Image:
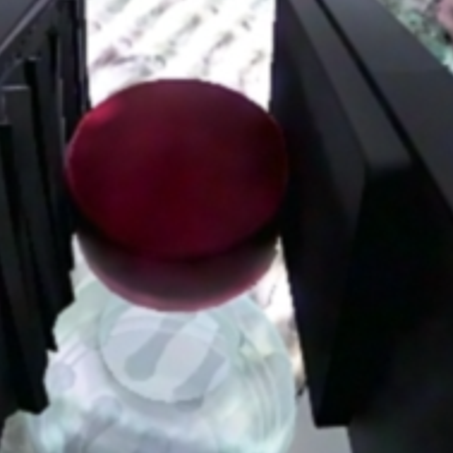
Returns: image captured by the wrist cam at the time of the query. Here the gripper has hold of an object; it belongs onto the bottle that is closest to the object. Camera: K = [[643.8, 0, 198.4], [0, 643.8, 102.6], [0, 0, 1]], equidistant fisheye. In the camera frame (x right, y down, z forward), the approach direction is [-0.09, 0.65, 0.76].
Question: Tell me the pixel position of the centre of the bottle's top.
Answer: (169, 334)
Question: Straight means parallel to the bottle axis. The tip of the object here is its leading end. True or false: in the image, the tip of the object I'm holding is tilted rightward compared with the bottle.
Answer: True
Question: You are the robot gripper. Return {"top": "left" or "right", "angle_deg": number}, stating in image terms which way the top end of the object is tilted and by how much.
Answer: {"top": "left", "angle_deg": 3.7}
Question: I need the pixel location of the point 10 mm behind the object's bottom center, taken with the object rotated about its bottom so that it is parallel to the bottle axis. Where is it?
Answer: (183, 179)
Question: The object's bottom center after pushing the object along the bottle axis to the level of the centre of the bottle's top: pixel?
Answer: (168, 302)
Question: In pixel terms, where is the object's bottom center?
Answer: (178, 223)
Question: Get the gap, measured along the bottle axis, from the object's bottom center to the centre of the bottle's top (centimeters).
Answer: 2.58 cm
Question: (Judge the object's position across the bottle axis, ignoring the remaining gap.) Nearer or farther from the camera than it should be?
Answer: farther
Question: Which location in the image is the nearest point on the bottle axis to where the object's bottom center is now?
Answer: (179, 262)
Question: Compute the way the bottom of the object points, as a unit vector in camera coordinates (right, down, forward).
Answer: [-0.02, 0.67, 0.74]
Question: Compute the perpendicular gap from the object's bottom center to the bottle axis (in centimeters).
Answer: 0.55 cm
